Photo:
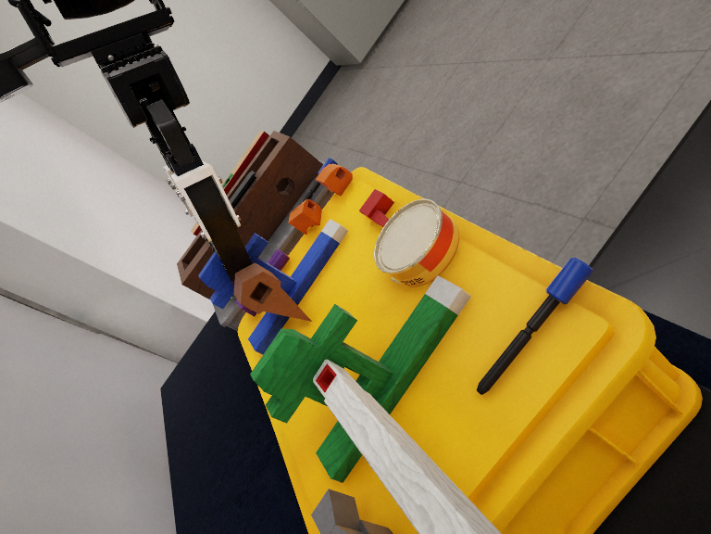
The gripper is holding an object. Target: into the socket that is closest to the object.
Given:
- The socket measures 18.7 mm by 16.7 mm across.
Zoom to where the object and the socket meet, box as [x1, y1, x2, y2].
[190, 250, 400, 460]
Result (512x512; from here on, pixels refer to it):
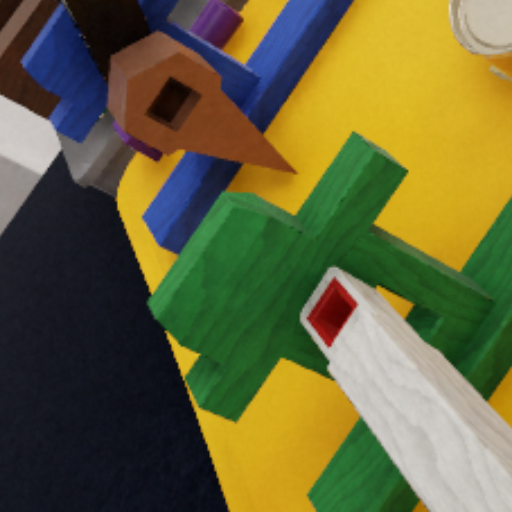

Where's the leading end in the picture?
(333, 298)

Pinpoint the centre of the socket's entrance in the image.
(173, 104)

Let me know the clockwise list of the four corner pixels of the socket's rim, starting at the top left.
(169, 76), (202, 94), (177, 132), (144, 114)

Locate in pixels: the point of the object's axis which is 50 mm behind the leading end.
(397, 376)

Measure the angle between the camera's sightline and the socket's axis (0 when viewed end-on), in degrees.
25.4 deg

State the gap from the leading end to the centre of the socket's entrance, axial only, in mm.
167 mm

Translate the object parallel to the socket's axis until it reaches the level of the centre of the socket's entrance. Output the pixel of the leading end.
(174, 103)

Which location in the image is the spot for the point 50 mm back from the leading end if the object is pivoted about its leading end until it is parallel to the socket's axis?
(410, 393)

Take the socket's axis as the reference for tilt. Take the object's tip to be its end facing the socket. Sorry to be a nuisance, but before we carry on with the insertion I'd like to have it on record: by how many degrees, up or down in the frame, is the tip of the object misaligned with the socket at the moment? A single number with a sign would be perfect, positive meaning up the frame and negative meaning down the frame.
-6.5°

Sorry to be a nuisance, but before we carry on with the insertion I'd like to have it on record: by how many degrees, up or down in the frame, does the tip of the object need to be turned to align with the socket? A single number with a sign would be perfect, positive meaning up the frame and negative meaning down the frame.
+6.5°

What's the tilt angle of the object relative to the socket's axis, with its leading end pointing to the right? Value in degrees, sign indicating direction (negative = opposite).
+3.8

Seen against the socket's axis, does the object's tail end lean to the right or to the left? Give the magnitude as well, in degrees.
Left, 3.8 deg

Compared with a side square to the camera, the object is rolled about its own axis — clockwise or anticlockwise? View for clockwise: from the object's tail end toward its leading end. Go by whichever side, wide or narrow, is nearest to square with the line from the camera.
Anticlockwise
